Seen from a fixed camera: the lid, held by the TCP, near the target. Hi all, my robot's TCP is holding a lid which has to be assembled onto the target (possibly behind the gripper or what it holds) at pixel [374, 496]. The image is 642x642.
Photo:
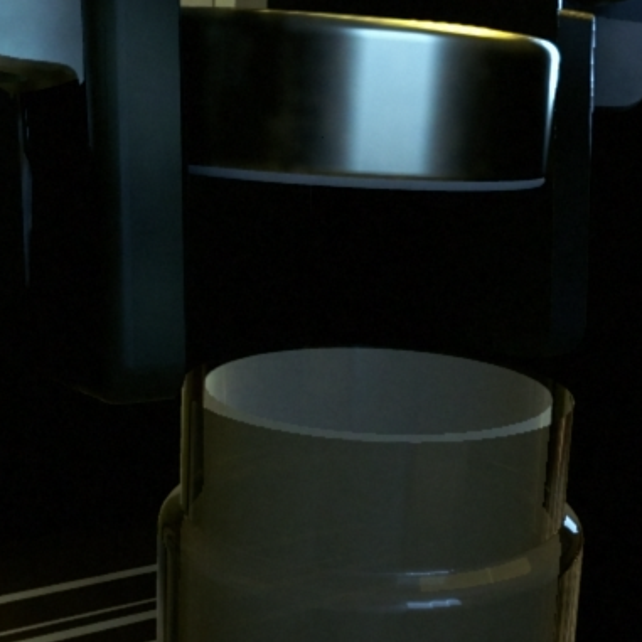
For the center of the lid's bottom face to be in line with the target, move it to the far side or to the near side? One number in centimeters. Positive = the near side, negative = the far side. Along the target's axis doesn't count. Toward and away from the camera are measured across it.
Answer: 0.47

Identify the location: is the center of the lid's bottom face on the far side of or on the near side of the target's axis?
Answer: far side

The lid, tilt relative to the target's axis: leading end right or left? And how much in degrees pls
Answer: 0°

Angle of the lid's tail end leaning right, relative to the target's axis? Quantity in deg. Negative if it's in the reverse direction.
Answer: 0

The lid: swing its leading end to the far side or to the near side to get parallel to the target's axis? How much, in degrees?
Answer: 1° to the near side
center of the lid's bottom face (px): (329, 168)
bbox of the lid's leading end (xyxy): [104, 150, 544, 191]
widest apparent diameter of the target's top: 414 px
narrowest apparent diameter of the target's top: 144 px
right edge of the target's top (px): (576, 503)
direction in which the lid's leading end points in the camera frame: [-0.07, 0.97, 0.22]

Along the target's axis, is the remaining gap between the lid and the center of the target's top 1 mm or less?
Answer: no
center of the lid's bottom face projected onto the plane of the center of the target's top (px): (316, 479)
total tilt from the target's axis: 1°
